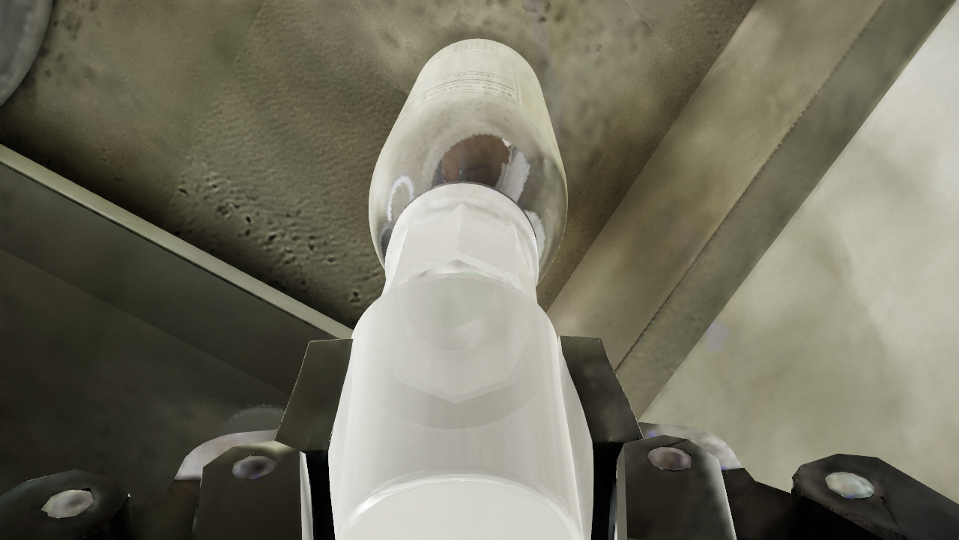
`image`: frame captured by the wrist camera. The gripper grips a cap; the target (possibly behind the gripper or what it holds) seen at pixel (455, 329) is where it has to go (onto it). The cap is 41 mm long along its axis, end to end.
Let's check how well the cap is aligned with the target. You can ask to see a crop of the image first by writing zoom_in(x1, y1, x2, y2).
zoom_in(170, 80, 630, 540)
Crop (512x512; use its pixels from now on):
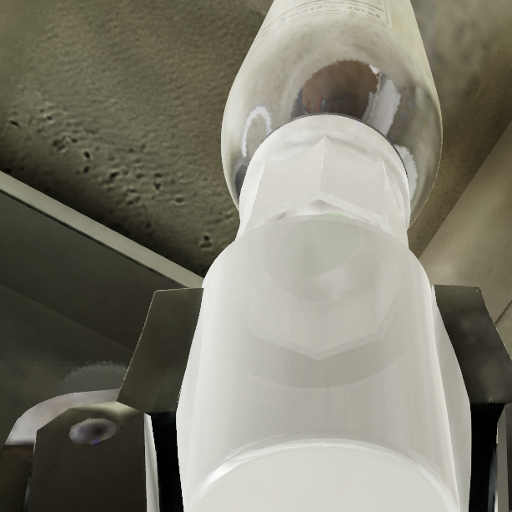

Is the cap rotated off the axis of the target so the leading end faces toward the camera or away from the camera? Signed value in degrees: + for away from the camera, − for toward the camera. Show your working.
Leading end at x=316, y=309
30 mm back along its center line: x=320, y=463
If it were straight, that would be at x=306, y=422
The difference has a component of 43.3 px away from the camera
At about 6.63 px/mm, that's 43.3 / 6.63 = 6.5 mm
Its back end leans asin(6.5 / 30) = 13° that way, so its leading end points toward the camera
Final answer: -13

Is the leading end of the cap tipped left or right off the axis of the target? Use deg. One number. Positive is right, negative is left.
-4

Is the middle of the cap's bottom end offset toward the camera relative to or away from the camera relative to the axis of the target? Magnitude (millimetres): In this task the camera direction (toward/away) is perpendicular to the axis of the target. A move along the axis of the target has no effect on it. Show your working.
Leading end at x=316, y=309, target at x=317, y=277
Gap along the axis ≈ 7.8 mm
Pushed straight on, it lands at x=318, y=287
Its miss has a component of 9.1 px away from the camera
Scale that way ≈ 5.59 px/mm
Offset = 9.1 / 5.59 = 1.6 mm
Final answer: 1.6 mm away
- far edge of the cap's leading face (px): x=306, y=392
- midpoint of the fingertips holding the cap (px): x=317, y=349
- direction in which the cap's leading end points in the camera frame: [-0.04, -0.57, 0.82]
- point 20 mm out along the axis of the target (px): x=312, y=339
